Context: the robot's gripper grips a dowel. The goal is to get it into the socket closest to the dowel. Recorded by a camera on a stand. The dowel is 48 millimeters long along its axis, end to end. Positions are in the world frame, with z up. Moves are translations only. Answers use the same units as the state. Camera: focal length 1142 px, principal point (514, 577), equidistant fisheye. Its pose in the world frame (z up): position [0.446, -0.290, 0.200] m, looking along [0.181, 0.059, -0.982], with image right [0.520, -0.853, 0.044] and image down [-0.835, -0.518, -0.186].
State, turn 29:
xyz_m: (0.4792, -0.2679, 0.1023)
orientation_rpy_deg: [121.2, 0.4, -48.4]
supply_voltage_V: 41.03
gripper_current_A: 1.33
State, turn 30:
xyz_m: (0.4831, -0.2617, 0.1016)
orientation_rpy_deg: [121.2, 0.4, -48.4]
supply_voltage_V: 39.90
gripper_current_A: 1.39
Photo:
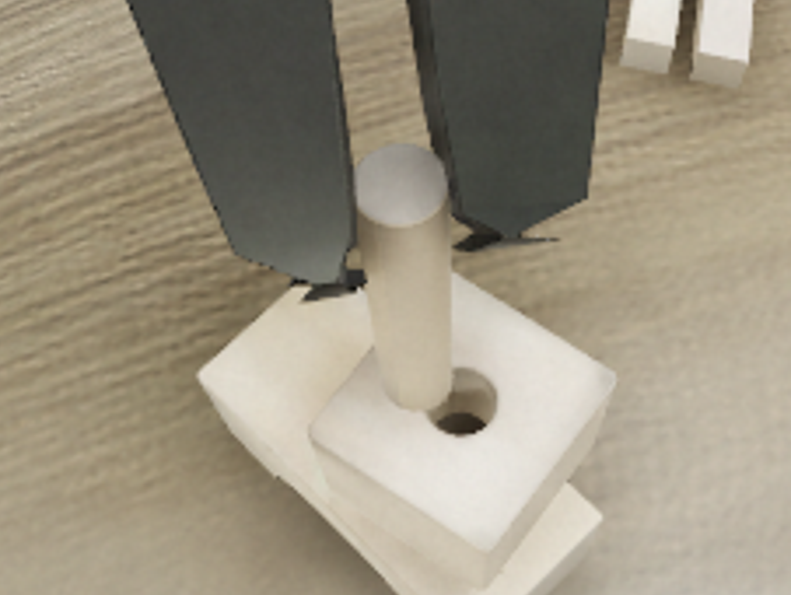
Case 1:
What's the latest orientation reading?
[121.2, 0.4, -48.4]
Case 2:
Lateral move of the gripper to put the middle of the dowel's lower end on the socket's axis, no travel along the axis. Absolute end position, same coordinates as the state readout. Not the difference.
(0.4838, -0.2680, 0.1016)
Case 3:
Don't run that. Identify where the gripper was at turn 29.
(0.4792, -0.2679, 0.1023)
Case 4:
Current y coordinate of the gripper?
-0.2617
